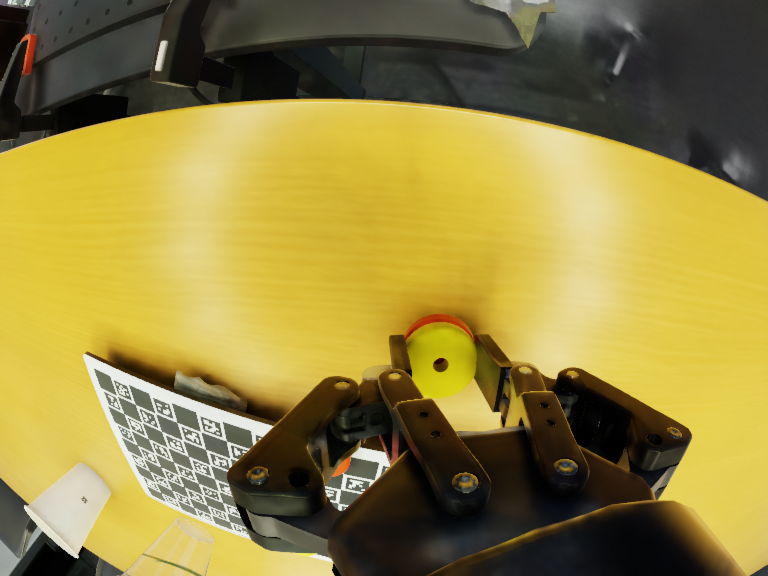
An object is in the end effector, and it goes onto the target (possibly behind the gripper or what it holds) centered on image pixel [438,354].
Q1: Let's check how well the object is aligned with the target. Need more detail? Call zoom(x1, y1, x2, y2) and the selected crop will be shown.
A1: zoom(370, 280, 500, 410)
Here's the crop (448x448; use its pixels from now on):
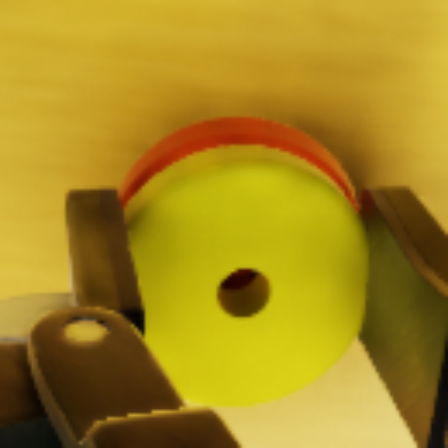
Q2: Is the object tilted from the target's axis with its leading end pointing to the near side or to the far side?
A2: far side
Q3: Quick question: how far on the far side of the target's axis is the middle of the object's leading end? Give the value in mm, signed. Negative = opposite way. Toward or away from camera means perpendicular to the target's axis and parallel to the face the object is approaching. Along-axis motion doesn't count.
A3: 0
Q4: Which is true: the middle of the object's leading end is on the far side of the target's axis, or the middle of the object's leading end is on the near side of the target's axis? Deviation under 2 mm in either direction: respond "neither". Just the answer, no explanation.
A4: neither
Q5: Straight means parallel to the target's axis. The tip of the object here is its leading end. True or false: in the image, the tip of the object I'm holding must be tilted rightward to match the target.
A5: True
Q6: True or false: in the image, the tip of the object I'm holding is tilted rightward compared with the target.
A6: False
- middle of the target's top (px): (236, 255)
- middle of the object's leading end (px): (233, 266)
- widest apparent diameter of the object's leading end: 262 px
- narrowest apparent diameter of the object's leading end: 233 px
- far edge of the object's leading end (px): (243, 379)
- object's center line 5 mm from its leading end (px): (239, 281)
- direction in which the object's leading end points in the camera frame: [-0.02, -0.22, 0.98]
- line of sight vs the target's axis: 31 degrees
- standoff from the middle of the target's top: 3 mm
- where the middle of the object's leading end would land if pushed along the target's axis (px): (232, 255)
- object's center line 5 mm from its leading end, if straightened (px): (234, 285)
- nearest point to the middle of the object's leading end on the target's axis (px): (237, 267)
